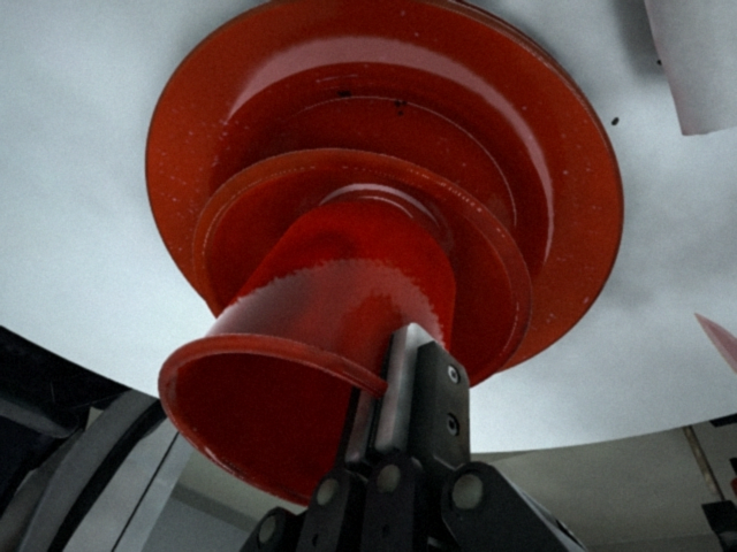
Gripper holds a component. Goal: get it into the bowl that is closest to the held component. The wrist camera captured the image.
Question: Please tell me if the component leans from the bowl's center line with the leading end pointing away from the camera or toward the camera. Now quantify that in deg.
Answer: Away, 1.3°

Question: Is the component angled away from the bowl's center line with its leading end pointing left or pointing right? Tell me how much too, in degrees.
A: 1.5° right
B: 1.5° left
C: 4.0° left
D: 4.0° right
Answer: D

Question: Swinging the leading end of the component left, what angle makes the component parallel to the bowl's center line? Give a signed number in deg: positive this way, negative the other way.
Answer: 4.0

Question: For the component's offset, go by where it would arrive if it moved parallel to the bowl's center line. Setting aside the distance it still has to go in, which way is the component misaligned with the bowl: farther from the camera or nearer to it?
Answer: Nearer

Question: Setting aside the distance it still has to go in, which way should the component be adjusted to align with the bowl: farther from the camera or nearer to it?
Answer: Farther

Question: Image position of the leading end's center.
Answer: (365, 278)

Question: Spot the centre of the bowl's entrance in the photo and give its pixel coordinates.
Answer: (351, 308)

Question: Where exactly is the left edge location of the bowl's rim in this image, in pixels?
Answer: (203, 264)

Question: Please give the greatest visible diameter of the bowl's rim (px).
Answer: 314 px

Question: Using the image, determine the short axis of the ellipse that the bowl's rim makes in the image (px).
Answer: 216 px

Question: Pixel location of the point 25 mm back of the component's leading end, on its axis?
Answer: (349, 317)

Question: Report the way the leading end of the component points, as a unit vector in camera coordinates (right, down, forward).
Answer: [0.25, -0.62, 0.74]

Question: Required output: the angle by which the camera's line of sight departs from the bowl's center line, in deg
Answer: 48.1°

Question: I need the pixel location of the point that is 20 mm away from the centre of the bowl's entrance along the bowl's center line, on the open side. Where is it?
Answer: (342, 339)

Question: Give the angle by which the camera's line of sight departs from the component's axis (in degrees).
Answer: 42.6°

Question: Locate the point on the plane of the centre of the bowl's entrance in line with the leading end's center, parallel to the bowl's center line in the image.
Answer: (367, 271)
